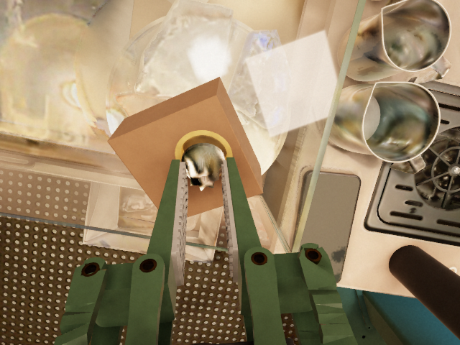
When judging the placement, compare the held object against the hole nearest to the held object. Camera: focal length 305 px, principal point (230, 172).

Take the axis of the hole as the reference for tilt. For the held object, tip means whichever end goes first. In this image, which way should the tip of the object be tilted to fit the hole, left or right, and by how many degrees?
Right, 7 degrees
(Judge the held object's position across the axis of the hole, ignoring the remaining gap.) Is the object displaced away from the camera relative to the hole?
Yes
